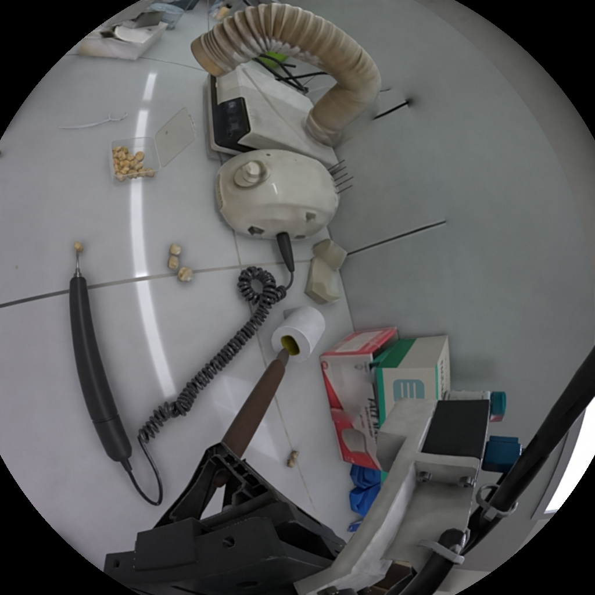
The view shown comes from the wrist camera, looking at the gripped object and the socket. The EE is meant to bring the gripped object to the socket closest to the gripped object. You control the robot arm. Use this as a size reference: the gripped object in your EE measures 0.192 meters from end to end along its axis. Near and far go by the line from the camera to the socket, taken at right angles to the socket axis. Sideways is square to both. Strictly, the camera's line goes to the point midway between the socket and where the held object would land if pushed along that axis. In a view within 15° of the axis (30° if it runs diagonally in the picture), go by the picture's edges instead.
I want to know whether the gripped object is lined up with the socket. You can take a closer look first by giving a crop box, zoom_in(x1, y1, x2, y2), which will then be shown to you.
zoom_in(240, 310, 340, 410)
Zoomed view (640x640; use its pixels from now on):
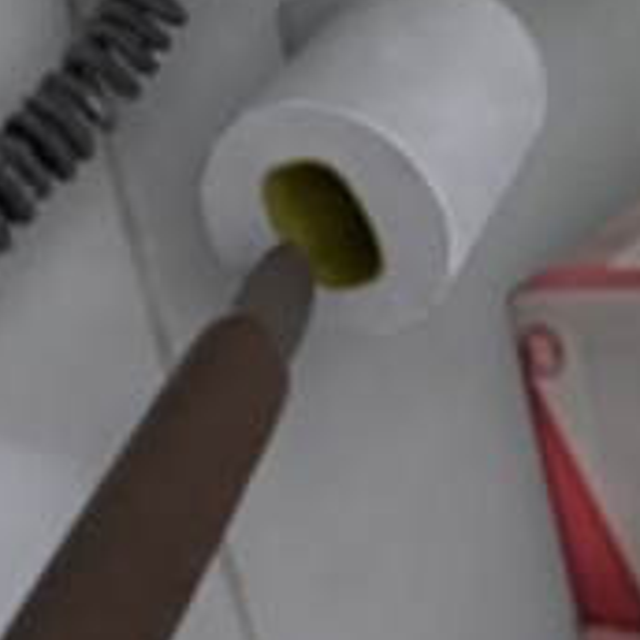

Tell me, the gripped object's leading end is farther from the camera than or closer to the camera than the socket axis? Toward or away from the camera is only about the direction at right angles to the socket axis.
Farther

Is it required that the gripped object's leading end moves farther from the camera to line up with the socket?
No

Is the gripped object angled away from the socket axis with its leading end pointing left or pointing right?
Left

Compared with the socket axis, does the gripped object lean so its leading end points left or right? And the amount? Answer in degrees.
Left, 5 degrees

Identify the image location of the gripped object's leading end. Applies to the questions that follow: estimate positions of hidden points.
[302, 260]

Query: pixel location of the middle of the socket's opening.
[322, 226]

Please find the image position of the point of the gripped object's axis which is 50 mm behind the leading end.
[187, 465]

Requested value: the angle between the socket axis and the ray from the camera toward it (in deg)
40 degrees

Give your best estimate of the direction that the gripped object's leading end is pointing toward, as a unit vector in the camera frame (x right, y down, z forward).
[0.27, -0.37, 0.89]

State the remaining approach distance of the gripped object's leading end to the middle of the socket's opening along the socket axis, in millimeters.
2.3 mm

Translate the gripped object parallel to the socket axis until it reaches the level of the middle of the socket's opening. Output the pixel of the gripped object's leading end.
[308, 252]

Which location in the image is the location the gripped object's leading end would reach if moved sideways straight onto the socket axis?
[317, 233]

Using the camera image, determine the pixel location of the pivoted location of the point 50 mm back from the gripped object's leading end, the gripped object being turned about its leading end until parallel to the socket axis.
[154, 451]
